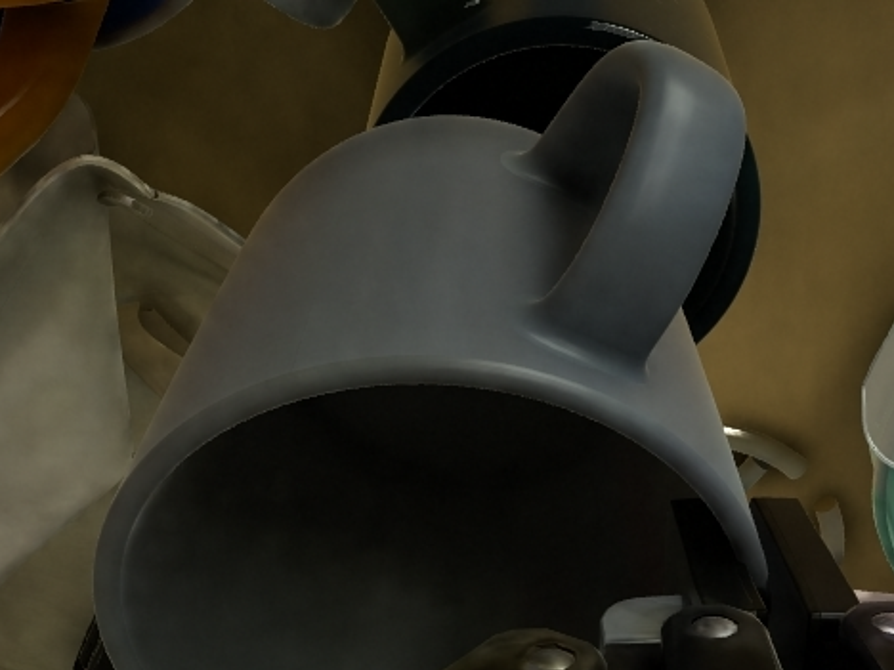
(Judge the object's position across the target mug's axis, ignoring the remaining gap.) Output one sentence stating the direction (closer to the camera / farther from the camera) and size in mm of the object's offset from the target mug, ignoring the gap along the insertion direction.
The object is 14.8 mm closer to the camera.
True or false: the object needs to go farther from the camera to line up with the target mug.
True
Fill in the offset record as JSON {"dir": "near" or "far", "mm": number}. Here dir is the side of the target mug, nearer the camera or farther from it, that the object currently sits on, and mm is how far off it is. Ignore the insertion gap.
{"dir": "near", "mm": 14.8}
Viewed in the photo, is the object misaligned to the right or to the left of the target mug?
Left
